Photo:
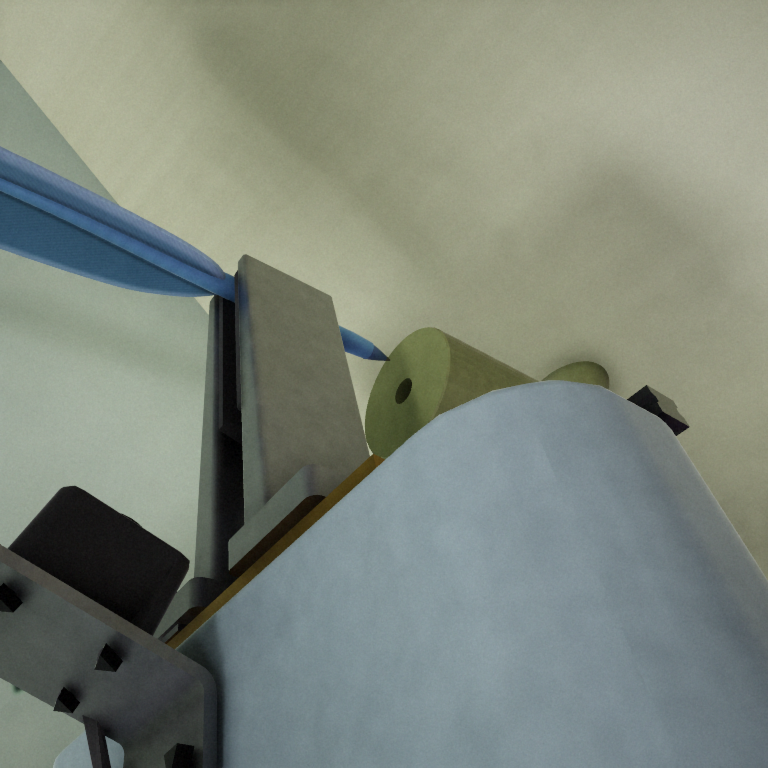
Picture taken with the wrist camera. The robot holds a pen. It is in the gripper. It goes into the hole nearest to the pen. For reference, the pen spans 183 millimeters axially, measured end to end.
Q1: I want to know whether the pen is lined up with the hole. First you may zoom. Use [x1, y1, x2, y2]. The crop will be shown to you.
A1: [340, 310, 460, 430]
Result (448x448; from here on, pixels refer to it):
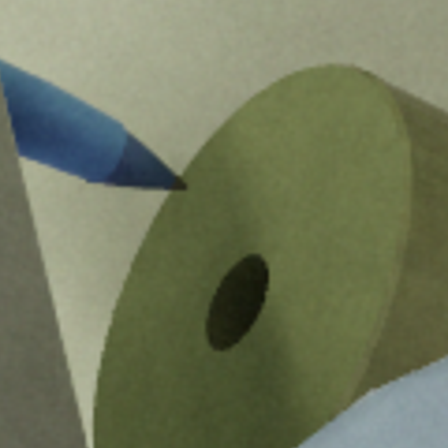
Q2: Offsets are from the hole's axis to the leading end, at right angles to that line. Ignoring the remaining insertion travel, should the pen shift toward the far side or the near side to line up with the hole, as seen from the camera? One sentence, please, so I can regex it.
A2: It should shift toward the near side.
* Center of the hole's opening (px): (237, 302)
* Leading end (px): (186, 188)
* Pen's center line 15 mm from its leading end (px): (47, 127)
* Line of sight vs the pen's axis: 58.6 degrees
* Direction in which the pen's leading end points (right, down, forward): [0.79, 0.32, 0.53]
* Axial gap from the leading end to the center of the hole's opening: 6.8 mm
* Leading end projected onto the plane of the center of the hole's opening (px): (249, 217)
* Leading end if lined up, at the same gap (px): (173, 273)
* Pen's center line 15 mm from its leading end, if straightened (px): (42, 120)
